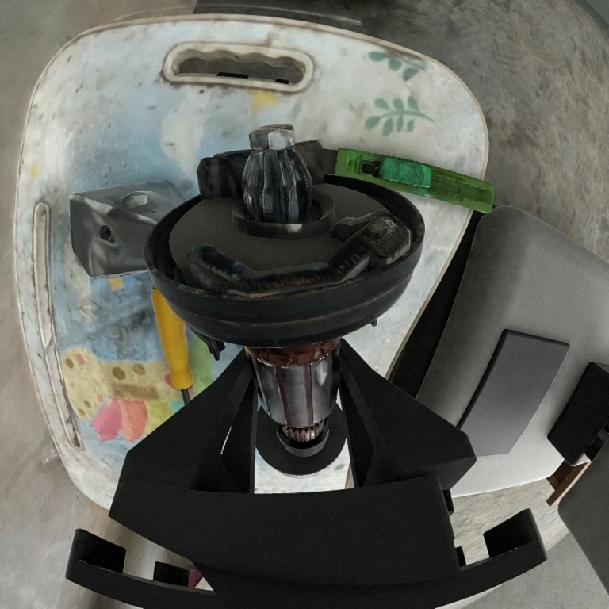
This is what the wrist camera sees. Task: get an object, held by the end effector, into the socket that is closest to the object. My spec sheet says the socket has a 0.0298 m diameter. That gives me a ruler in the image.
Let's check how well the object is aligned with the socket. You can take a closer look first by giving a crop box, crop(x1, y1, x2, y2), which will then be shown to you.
crop(180, 310, 380, 510)
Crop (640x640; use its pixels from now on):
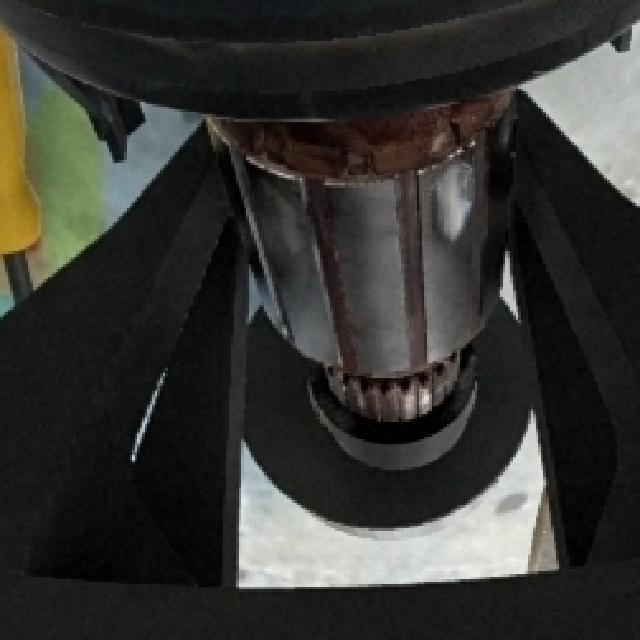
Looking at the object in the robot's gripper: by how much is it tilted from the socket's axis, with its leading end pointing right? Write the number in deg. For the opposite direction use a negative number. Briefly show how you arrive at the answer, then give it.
Leading end at (397, 407)
50 mm back along its center line: (381, 269)
If it were straight, that would be at (388, 338)
The difference has a component of 8.4 px left
At about 7.15 px/mm, that's 8.4 / 7.15 = 1.2 mm
Its tail end leans asin(1.2 / 50) = 1° that way, so its leading end points right
So: +1
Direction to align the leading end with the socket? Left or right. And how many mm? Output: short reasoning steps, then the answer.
Leading end at (397, 407), socket at (382, 381)
Gap along the axis ≈ 12.4 mm
Pushed straight in, it lands at (399, 418)
Its miss has a component of 16.5 px right
Scale that way ≈ 5.04 px/mm
Offset = 16.5 / 5.04 = 3.3 mm
So: Left, 3.3 mm
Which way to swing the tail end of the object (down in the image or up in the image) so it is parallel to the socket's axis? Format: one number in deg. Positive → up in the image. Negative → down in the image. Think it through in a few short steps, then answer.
Leading end at (397, 407)
50 mm back along its center line: (381, 269)
If it were straight, that would be at (388, 338)
The difference has a component of 71.8 px up in the image
At about 6.7 px/mm, that's 71.8 / 6.7 = 10.7 mm
Its tail end leans asin(10.7 / 50) = 12° that way, so its leading end points down in the image
So: -12
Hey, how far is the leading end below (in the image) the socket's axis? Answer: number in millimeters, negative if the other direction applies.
+7.8
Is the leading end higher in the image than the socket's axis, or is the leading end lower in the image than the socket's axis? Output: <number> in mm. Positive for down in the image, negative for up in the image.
+7.8
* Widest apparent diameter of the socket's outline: 149 px
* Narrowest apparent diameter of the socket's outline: 140 px
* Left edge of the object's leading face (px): (326, 407)
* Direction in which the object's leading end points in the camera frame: [0.05, 0.75, 0.65]
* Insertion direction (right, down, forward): [0.02, 0.60, 0.80]
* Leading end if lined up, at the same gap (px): (380, 367)
